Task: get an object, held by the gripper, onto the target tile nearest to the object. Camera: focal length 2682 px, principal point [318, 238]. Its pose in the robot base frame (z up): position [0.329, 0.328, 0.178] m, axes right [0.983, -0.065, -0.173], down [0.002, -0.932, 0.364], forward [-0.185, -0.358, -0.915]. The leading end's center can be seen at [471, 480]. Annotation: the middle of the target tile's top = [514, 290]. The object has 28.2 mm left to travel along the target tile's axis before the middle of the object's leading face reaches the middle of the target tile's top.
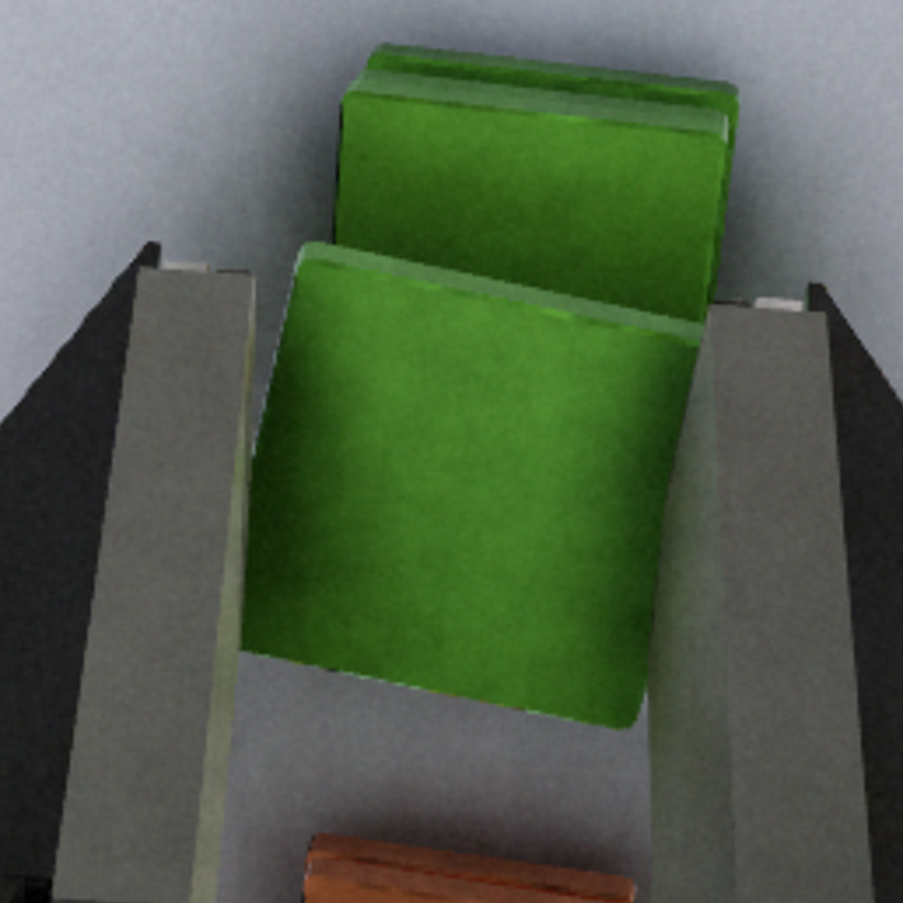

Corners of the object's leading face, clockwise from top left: [301, 236], [745, 331], [629, 708], [213, 622]
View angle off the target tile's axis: 23 degrees
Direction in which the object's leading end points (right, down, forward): [0.04, -0.38, 0.92]
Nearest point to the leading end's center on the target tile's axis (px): [463, 475]
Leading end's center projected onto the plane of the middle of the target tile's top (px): [522, 295]
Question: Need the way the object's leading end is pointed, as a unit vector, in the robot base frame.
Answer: [-0.13, 0.02, -0.99]
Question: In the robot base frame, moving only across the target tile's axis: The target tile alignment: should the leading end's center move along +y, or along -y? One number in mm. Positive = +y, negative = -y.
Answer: +0.3
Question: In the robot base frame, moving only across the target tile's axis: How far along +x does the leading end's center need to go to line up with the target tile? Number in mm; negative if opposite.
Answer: -0.5
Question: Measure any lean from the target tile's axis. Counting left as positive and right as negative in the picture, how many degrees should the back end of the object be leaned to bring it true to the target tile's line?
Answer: 8°
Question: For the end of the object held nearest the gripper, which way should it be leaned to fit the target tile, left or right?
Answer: left
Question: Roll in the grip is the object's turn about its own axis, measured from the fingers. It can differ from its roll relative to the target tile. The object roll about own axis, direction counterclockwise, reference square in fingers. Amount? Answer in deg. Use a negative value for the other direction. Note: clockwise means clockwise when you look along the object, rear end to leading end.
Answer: -9
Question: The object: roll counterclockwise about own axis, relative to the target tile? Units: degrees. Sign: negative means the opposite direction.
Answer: -9
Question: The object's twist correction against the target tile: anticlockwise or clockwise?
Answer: The twist correction is anticlockwise.
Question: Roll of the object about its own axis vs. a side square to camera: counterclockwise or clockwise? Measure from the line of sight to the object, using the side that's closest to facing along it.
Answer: Clockwise
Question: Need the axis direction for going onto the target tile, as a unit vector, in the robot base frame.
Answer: [0.00, 0.00, -1.00]
